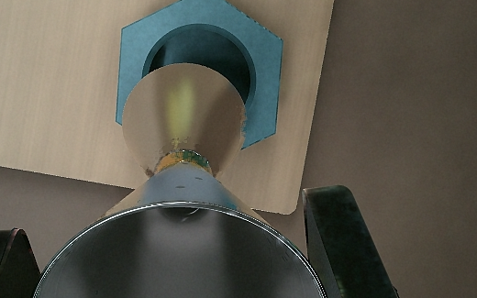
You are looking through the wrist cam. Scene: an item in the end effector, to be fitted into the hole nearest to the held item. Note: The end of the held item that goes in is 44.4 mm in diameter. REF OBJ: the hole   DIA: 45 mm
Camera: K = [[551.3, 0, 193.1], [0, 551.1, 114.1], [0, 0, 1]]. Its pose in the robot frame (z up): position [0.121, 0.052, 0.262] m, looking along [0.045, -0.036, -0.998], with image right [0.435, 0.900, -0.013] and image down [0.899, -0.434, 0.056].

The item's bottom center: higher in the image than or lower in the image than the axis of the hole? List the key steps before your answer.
Bottom at (184, 124), hole at (198, 81)
Gap along the axis ≈ 21.5 mm
Pushed straight in, it lands at (186, 120)
Its miss has a component of 39.4 px toward the bottom of the picture
Scale that way ≈ 2.54 px/mm
Offset = 39.4 / 2.54 = 15.5 mm
So: Lower

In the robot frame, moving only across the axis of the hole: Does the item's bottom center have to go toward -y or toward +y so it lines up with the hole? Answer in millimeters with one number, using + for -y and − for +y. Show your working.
Move to the right ≈ 5.0 mm, along [0.43, 0.90, 0.00]
Move toward the bottom of the picture ≈ -15.5 mm, along [0.90, -0.43, 0.00]
y: 5.0 × 0.9 + -15.5 × -0.43 = 11.2 mm
So: -11.2

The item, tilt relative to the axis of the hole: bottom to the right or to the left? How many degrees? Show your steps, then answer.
Bottom at (184, 124)
50 mm back along its center line: (183, 178)
If it were straight, that would be at (179, 138)
The difference has a component of 4.1 px to the right
At about 3.75 px/mm, that's 4.1 / 3.75 = 1.1 mm
Its top leans asin(1.1 / 50) = 1° that way, so its bottom points to the left
So: 1° left

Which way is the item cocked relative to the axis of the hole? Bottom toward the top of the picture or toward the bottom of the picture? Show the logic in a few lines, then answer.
Bottom at (184, 124)
50 mm back along its center line: (183, 178)
If it were straight, that would be at (179, 138)
The difference has a component of 40.8 px toward the bottom of the picture
At about 3.73 px/mm, that's 40.8 / 3.73 = 10.9 mm
Its top leans asin(10.9 / 50) = 13° that way, so its bottom points toward the top of the picture
So: Up

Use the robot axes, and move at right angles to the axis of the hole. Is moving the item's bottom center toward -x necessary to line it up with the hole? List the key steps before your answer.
Move to the right ≈ 5.0 mm, along [0.43, 0.90, 0.00]
Move toward the bottom of the picture ≈ -15.5 mm, along [0.90, -0.43, 0.00]
x: 5.0 × 0.43 + -15.5 × 0.9 = -11.8 mm
So: Yes

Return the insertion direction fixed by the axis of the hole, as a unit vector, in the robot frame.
[0.00, 0.00, -1.00]

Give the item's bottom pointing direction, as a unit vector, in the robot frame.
[-0.21, 0.08, -0.98]

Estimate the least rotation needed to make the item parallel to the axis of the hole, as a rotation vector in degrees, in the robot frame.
[-4, -12, 0]

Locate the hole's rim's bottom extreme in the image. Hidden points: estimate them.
(198, 138)
